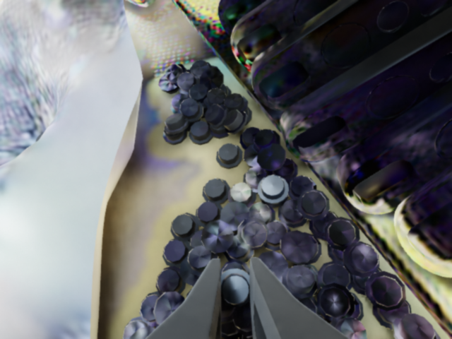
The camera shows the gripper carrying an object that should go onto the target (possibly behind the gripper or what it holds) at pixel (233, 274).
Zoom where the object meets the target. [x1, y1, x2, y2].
[190, 230, 290, 330]
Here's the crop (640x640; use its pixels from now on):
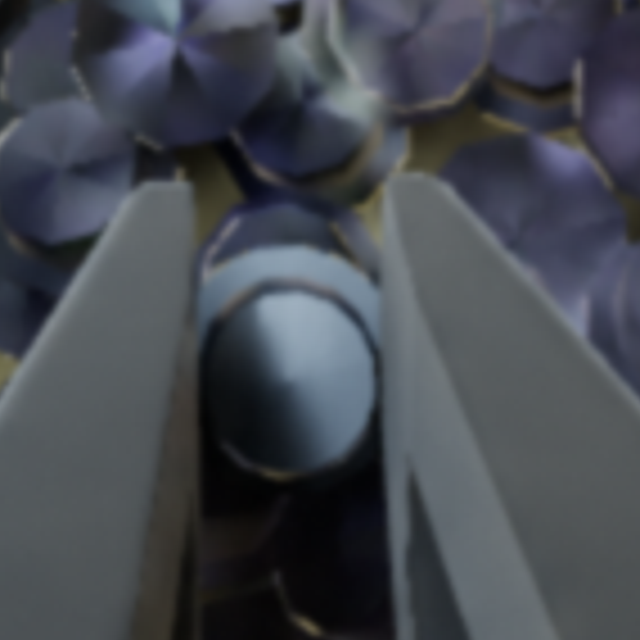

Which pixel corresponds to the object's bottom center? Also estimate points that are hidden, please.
[286, 365]

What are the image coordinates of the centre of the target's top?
[278, 284]

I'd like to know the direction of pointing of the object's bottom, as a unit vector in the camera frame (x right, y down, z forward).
[-0.01, 0.18, 0.98]

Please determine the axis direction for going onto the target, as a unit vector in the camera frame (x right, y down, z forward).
[0.18, 0.45, 0.87]

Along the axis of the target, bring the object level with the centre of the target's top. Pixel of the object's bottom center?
[306, 384]

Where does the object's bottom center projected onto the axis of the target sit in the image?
[257, 260]

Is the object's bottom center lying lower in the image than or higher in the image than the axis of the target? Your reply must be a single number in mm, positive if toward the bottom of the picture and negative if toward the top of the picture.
6

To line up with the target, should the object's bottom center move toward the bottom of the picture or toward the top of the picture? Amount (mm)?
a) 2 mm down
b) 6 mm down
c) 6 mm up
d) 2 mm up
c

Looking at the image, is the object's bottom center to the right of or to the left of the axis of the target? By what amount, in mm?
right, 2 mm

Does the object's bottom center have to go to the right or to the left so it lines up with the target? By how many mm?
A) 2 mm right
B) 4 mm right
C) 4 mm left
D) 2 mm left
D

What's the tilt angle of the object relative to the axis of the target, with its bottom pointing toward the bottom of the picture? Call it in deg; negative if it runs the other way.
-17.2

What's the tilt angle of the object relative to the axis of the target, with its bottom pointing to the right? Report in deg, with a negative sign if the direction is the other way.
-10.5

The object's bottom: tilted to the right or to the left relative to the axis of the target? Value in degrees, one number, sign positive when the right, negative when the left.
-10.5
